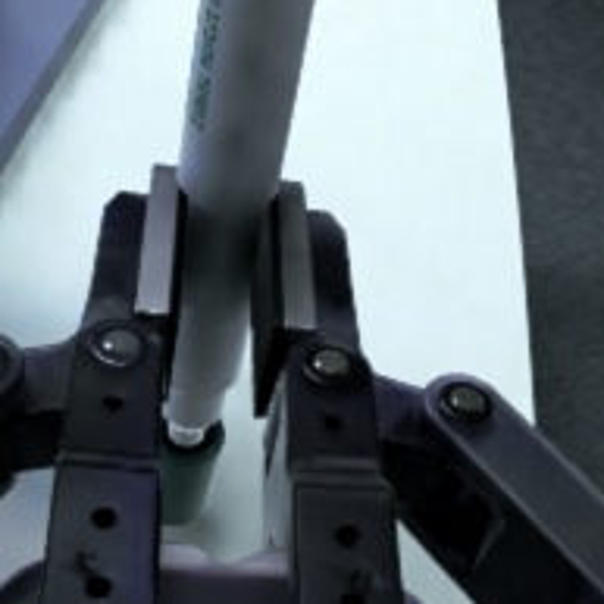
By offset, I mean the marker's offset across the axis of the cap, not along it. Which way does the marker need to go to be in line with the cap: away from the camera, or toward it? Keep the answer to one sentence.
It needs to go away from the camera.
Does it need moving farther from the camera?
Yes.
